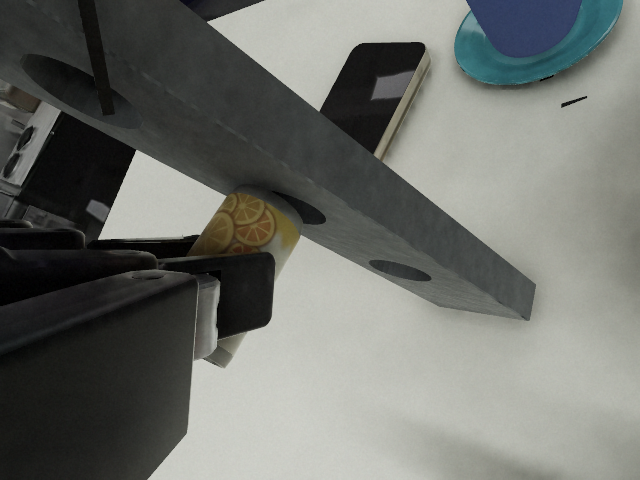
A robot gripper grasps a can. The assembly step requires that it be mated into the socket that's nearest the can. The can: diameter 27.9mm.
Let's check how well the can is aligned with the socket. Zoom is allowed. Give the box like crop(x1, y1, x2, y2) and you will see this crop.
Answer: crop(180, 110, 390, 320)
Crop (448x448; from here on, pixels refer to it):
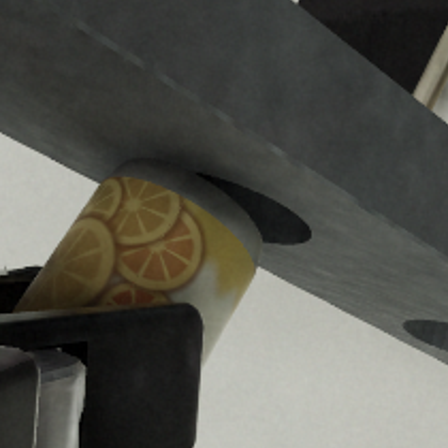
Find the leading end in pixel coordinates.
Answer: (190, 211)
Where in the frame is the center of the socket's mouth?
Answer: (227, 209)
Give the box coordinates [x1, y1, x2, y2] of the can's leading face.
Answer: [116, 154, 265, 262]
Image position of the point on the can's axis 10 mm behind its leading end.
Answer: (159, 262)
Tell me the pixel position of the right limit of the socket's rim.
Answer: (309, 239)
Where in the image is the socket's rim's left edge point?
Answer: (143, 178)
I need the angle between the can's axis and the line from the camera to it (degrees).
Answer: 66
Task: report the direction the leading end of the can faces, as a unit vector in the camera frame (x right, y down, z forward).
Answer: [0.43, -0.81, 0.41]
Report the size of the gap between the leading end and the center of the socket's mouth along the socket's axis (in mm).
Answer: 3
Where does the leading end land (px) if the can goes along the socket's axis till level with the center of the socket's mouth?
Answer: (197, 192)
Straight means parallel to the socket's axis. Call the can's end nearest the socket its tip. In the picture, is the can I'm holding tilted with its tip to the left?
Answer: No
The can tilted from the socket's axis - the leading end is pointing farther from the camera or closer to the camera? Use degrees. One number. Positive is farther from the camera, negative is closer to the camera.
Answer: 10
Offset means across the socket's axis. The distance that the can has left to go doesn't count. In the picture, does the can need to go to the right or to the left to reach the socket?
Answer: It needs to go to the right.
